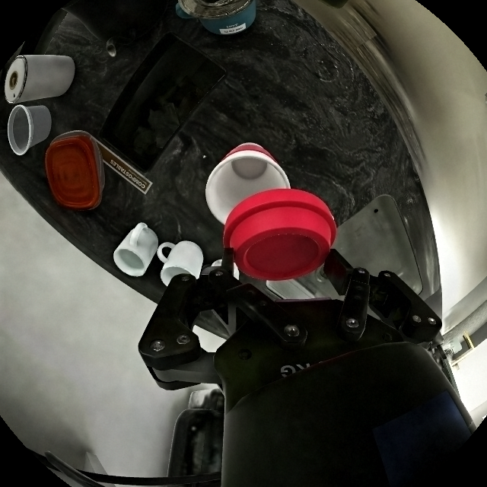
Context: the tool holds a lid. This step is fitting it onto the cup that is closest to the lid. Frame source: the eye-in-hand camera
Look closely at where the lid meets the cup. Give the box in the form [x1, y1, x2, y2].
[170, 90, 380, 300]
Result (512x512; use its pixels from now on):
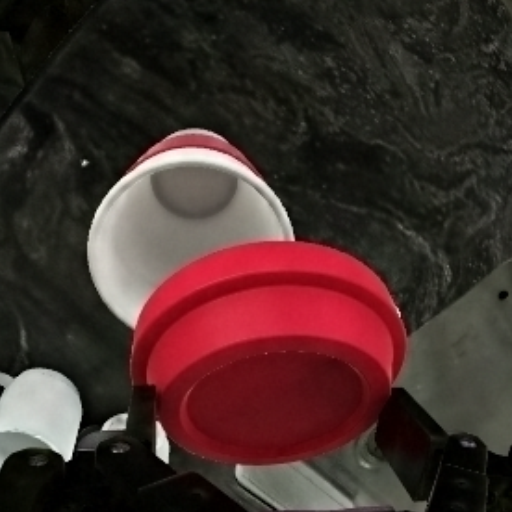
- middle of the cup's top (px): (191, 260)
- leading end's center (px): (266, 343)
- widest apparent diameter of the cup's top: 208 px
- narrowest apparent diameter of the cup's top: 189 px
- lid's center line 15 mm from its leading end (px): (271, 377)
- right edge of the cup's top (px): (296, 251)
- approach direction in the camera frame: [0.04, -0.59, 0.81]
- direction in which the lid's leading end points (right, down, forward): [0.00, -0.80, 0.60]
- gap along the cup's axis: 47.5 mm
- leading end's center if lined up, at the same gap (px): (188, 314)
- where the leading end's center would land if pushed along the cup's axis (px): (254, 285)
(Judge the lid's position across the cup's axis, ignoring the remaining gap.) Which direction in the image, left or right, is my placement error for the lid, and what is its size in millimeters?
Right, 26.3 mm
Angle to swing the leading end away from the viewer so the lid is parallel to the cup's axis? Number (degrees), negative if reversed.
17.1
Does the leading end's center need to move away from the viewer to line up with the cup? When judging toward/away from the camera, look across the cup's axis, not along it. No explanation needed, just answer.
no
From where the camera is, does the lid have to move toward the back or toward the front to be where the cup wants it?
front
